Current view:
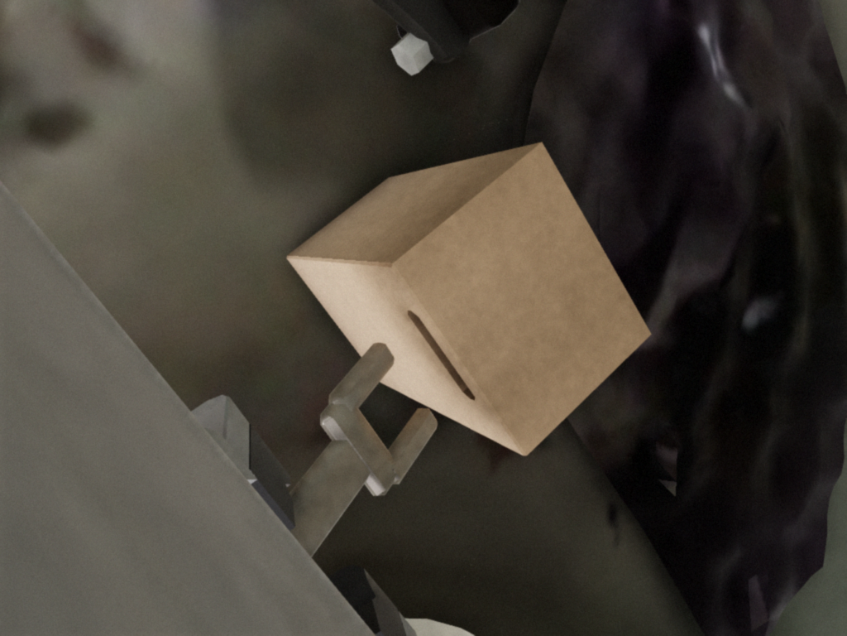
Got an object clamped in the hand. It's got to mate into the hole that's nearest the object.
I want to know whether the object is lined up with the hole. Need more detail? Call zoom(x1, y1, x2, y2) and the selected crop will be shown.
zoom(210, 260, 520, 570)
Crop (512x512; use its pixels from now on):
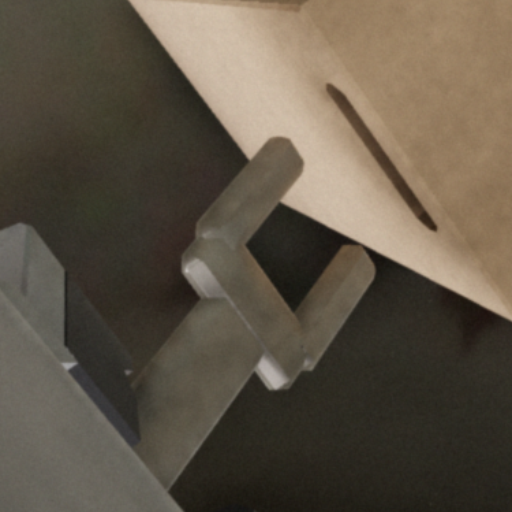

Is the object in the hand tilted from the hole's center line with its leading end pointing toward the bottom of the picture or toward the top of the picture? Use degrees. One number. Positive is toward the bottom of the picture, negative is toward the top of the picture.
-9

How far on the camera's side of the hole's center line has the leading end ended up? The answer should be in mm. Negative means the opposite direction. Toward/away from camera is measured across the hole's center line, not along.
0

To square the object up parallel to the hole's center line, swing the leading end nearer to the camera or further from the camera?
Nearer

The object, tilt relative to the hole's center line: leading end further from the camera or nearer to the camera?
Further

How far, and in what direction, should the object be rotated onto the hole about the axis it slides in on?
2 degrees counterclockwise

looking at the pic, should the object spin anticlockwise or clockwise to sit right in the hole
anticlockwise

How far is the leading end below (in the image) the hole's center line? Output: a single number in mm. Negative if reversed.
0

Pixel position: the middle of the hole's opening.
[382, 159]

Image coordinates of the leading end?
[328, 202]

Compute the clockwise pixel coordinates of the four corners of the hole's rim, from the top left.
[319, 81], [338, 85], [443, 235], [422, 226]

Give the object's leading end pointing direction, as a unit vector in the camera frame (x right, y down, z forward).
[0.48, -0.58, 0.66]

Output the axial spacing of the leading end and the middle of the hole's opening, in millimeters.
8

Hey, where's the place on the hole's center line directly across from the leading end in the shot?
[330, 204]

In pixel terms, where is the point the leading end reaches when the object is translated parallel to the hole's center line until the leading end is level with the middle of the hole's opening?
[379, 157]
